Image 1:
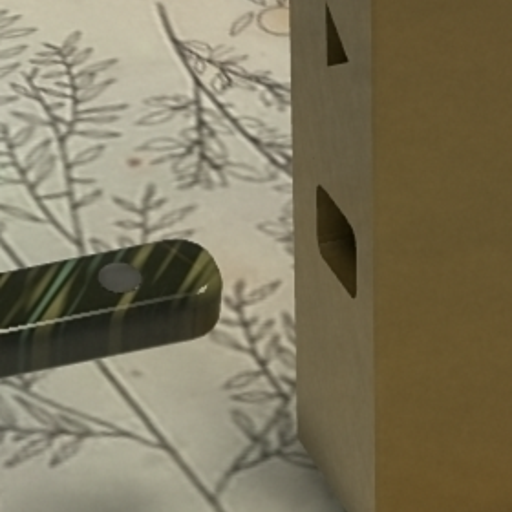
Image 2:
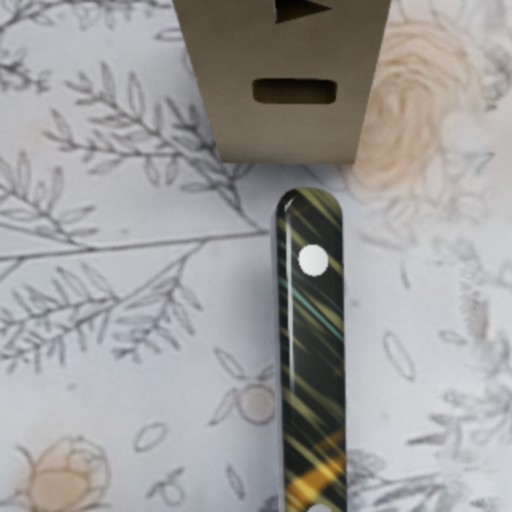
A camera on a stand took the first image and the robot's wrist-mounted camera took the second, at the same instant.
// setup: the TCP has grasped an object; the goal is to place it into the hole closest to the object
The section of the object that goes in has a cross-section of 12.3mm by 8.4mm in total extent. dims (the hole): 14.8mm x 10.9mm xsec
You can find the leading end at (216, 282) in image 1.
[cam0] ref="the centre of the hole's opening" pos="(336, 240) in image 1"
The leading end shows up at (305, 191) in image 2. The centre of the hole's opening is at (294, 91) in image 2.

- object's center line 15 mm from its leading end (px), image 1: (103, 304)
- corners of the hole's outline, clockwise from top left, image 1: (316, 177), (356, 231), (357, 305), (317, 250)
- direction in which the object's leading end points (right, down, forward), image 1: [0.91, -0.19, 0.38]
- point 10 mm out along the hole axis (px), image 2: (295, 149)
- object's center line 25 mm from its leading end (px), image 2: (308, 331)
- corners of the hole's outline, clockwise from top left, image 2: (250, 77), (338, 79), (335, 104), (254, 103)
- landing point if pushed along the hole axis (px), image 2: (304, 95)
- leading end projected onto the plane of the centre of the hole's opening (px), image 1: (341, 257)

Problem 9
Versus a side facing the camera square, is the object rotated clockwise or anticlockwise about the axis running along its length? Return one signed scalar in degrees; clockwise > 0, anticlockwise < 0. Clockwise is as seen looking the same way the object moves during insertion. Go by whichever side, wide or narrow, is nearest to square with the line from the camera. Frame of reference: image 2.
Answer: 15

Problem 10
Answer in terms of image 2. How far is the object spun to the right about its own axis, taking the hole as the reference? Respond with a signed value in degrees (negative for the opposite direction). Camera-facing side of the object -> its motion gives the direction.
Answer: 14

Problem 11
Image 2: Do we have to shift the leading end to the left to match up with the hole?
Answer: yes

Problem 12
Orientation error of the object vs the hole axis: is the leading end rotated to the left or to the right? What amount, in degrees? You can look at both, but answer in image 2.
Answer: 1 degree left

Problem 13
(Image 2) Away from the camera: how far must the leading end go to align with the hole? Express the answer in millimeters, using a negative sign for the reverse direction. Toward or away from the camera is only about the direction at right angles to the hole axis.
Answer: -1.6

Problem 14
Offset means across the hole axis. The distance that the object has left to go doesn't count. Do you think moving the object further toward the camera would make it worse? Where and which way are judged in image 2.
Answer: No

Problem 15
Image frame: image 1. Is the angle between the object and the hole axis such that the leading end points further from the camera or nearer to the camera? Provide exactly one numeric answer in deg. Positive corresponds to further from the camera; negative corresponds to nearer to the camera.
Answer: 1
